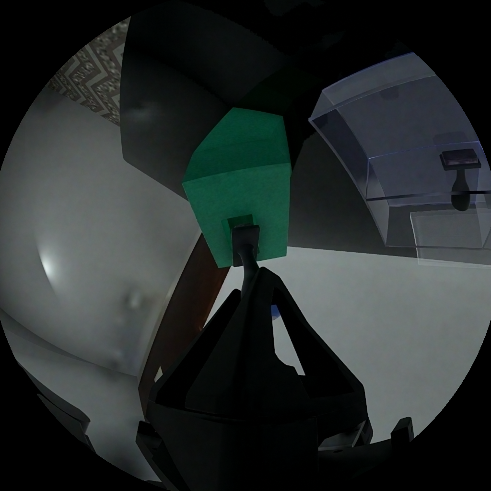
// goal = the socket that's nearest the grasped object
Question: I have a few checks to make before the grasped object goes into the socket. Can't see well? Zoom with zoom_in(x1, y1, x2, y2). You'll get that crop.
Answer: zoom_in(200, 190, 310, 300)
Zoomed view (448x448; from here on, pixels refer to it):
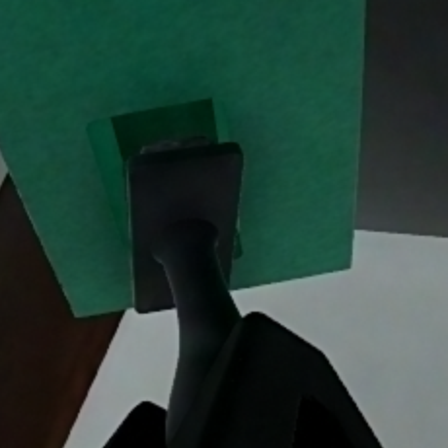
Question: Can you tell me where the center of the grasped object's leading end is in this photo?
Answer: (174, 207)
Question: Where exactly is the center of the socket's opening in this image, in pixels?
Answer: (172, 198)
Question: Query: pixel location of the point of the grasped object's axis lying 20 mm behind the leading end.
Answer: (201, 295)
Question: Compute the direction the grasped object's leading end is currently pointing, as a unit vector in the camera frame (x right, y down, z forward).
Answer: [-0.23, -0.73, 0.65]
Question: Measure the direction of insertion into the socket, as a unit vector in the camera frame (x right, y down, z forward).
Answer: [-0.12, -0.75, 0.65]
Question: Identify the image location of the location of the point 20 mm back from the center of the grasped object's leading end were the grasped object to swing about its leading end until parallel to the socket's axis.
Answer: (187, 298)
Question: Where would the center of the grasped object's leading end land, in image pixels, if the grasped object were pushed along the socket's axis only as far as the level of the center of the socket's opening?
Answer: (173, 198)
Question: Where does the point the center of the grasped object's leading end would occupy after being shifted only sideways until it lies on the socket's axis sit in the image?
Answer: (174, 207)
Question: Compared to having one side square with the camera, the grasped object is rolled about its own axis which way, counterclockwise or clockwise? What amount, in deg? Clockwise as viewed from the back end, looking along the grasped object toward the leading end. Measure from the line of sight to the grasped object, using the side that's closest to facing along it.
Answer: 12° clockwise
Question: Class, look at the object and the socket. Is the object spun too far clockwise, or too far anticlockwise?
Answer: clockwise
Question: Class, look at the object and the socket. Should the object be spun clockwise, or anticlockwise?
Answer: anticlockwise
